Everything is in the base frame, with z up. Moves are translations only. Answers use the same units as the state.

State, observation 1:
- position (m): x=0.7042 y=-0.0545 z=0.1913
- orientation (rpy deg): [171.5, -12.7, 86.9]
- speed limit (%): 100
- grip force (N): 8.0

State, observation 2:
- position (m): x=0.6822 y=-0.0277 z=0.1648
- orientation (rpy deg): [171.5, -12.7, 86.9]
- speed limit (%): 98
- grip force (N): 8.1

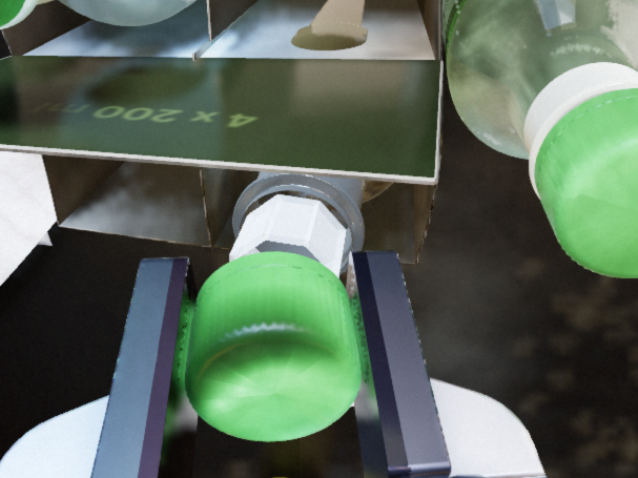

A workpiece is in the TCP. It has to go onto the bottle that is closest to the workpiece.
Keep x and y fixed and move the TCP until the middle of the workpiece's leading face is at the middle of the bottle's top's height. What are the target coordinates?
x=0.6822 y=-0.0277 z=0.1583
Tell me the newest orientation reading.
[171.5, -12.7, 86.9]
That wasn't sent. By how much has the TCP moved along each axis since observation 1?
x=-0.0220 y=0.0268 z=-0.0265
